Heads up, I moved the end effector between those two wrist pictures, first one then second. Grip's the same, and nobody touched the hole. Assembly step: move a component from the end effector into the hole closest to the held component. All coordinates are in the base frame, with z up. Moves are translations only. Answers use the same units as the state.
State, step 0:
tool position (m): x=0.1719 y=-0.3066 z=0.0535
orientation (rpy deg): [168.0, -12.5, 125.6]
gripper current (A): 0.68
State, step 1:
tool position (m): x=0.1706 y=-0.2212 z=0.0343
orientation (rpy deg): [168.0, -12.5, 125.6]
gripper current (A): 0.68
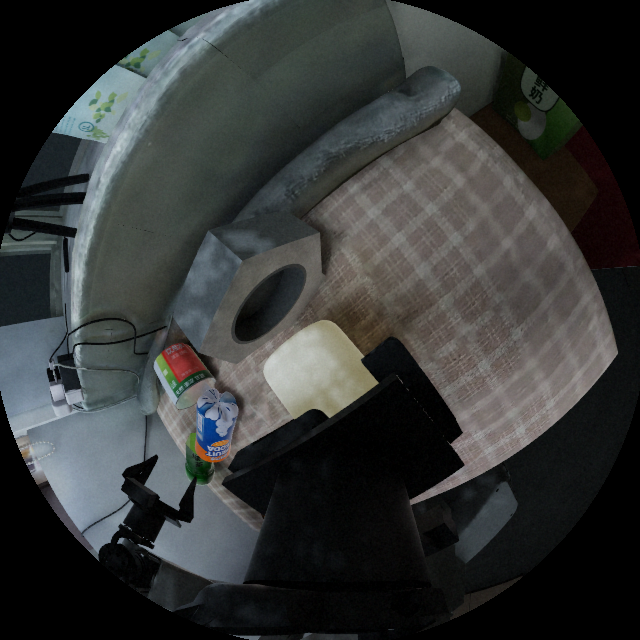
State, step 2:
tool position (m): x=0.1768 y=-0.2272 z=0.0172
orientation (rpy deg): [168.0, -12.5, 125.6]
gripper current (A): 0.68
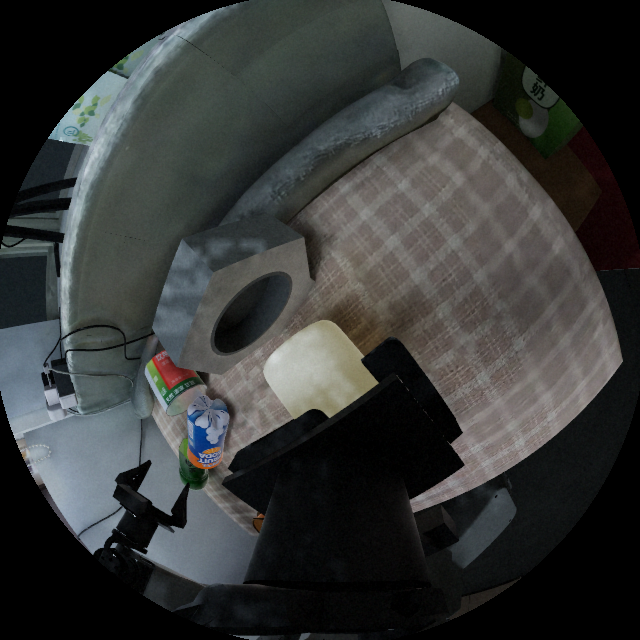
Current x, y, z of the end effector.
x=0.1768 y=-0.2272 z=0.0172
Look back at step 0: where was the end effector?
x=0.1719 y=-0.3066 z=0.0535
